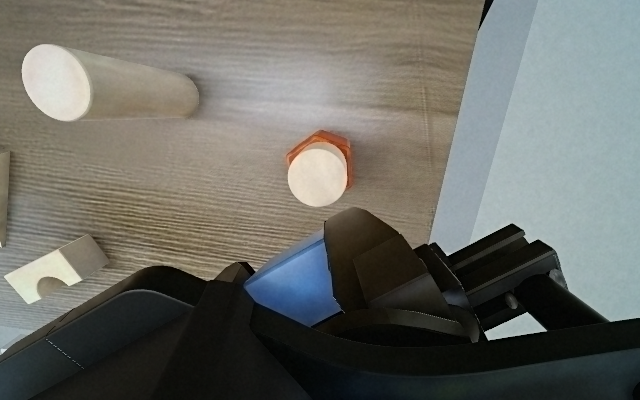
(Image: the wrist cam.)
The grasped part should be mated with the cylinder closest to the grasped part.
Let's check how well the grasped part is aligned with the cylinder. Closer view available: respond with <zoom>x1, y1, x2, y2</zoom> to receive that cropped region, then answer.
<zoom>170, 100, 460, 390</zoom>
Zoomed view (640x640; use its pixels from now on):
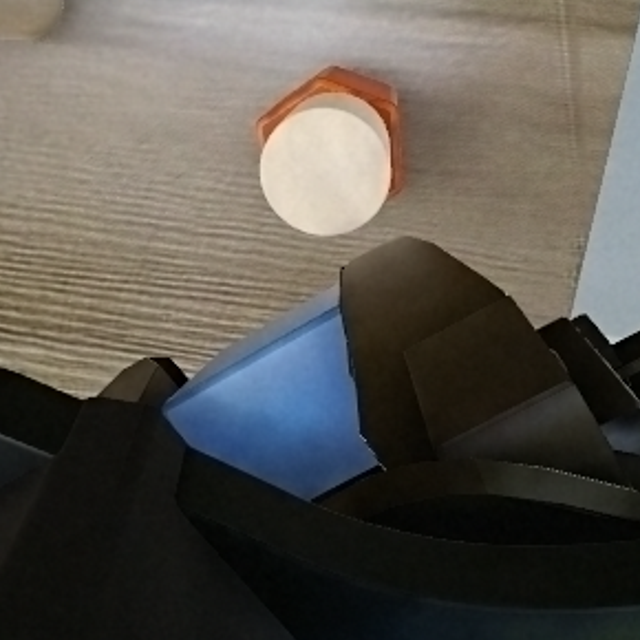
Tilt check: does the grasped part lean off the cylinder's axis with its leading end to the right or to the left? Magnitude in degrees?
Right, 5°
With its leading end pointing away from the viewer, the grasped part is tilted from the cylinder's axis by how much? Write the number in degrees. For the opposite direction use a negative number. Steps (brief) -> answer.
Leading end at (327, 380)
20 mm back along its center line: (311, 423)
If it were straight, that would be at (315, 456)
The difference has a component of 27.8 px toward the viewer
At about 5.75 px/mm, that's 27.8 / 5.75 = 4.8 mm
Its tail end leans asin(4.8 / 20) = 14° that way, so its leading end points away from the viewer
Answer: 14
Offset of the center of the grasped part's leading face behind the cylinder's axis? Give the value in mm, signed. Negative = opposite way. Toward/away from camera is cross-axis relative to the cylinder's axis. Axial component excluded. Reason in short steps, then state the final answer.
Leading end at (327, 380), cylinder at (324, 174)
Gap along the axis ≈ 36.9 mm
Pushed straight on, it lands at (341, 292)
Its miss has a component of 110.6 px away from the viewer
Scale that way ≈ 4.19 px/mm
Offset = 110.6 / 4.19 = 26.4 mm
Answer: 26.4
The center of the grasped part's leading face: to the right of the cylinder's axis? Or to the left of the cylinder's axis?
Right
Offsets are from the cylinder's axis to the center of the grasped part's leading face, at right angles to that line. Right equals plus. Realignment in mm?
-9.8 mm
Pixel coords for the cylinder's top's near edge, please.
(339, 108)
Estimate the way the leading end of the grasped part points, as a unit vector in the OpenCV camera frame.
[0.11, -0.06, 0.99]
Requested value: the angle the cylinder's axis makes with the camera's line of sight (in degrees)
15°
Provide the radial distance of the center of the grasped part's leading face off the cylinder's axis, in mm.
28.2 mm
